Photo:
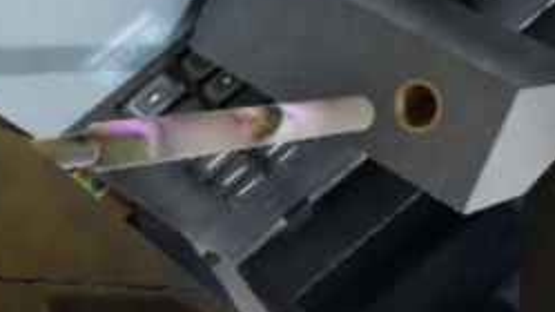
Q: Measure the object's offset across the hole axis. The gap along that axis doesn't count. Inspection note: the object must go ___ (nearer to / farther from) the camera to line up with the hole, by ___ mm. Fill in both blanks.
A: Nearer to, 5.7 mm
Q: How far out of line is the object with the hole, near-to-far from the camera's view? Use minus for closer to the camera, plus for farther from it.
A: +5.7 mm
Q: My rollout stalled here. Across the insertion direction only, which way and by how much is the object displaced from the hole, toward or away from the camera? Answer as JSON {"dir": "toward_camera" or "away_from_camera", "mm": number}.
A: {"dir": "away_from_camera", "mm": 5.7}
